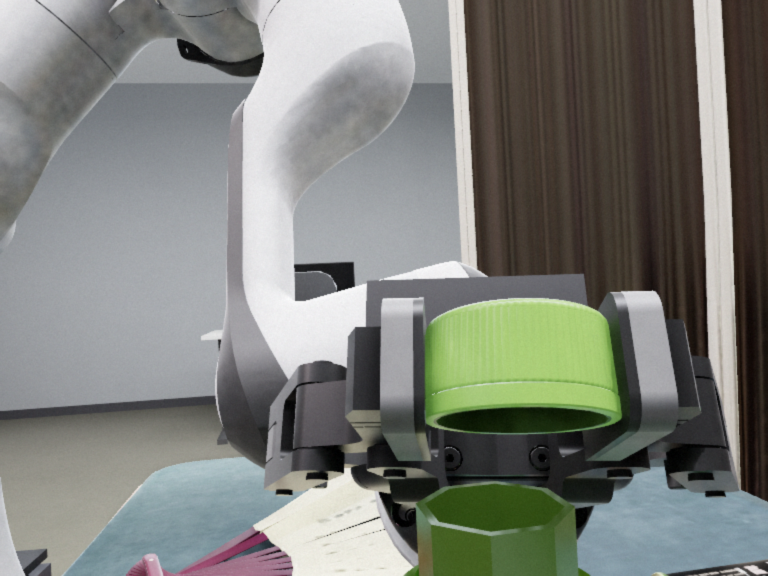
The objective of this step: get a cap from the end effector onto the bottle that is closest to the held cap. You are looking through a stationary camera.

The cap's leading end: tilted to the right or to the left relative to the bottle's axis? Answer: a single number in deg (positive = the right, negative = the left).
0
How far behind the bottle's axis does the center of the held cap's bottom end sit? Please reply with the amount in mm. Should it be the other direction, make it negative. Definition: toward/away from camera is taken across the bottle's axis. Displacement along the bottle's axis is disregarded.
-0.4
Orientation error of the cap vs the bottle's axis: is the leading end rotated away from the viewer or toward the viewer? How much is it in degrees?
toward, 21°
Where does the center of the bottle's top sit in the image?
[492, 504]
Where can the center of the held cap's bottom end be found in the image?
[520, 421]
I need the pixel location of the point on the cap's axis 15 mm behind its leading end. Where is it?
[514, 330]
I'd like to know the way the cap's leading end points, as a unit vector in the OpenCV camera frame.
[-0.01, 0.94, -0.35]
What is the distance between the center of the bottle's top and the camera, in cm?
10.6 cm
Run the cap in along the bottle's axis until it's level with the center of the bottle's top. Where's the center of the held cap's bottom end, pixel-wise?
[524, 506]
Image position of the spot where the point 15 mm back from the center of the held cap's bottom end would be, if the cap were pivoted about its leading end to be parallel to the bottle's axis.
[515, 326]
